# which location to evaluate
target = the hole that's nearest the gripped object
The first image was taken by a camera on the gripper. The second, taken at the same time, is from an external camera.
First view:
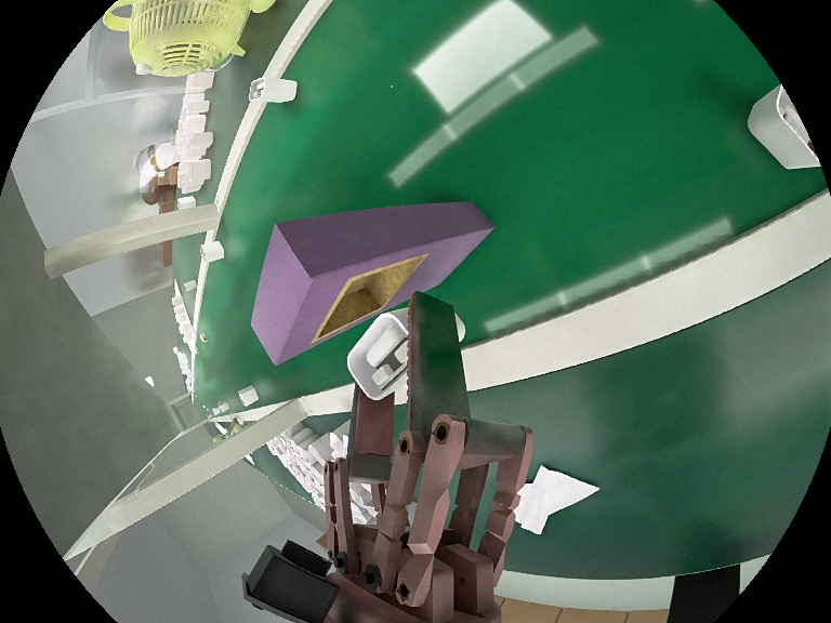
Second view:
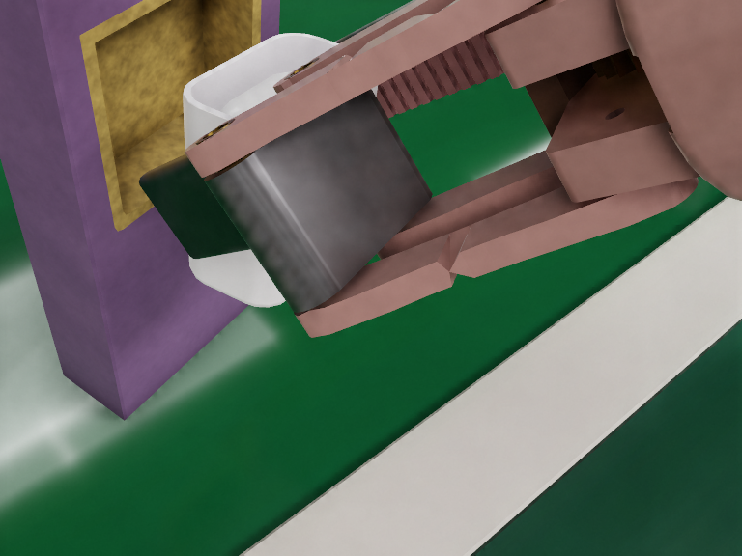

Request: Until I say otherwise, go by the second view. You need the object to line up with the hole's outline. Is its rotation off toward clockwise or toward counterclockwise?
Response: It's off toward clockwise.

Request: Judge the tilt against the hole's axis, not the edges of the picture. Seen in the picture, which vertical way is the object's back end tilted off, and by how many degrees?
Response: Up, 6.9°

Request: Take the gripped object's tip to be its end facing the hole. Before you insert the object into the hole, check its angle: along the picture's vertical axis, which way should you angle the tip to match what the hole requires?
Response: Up

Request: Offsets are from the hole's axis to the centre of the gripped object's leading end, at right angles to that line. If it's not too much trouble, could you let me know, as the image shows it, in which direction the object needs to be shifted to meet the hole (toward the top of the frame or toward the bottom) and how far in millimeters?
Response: Toward the top of the frame, 6.7 mm

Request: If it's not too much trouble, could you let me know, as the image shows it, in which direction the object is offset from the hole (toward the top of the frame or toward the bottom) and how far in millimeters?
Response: Toward the bottom of the frame, 6.7 mm
